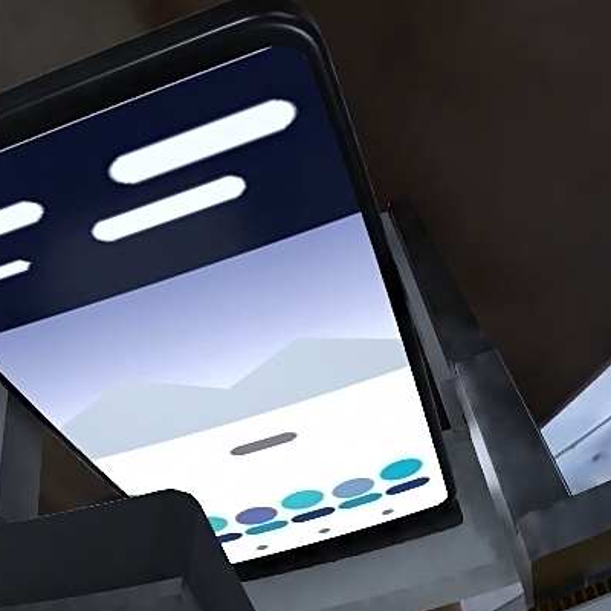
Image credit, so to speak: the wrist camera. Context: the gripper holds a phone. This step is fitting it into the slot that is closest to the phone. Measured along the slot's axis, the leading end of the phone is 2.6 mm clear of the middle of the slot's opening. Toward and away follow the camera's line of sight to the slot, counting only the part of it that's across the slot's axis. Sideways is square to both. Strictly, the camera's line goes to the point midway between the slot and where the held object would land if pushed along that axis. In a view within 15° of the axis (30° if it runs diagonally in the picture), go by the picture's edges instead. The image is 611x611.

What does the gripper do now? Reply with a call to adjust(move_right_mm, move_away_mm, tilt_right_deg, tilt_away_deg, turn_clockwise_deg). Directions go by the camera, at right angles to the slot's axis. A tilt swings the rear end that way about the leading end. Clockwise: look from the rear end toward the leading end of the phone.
adjust(-2.2, -3.5, 1, 3, 2)
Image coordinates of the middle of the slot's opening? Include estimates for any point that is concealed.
(331, 547)
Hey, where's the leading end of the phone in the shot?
(330, 532)
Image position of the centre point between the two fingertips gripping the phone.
(199, 302)
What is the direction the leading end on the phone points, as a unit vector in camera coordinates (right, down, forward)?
[0.36, 0.72, 0.60]
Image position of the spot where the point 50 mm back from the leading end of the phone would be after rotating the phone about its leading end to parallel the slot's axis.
(282, 454)
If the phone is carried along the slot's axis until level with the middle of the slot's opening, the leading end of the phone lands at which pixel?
(332, 535)
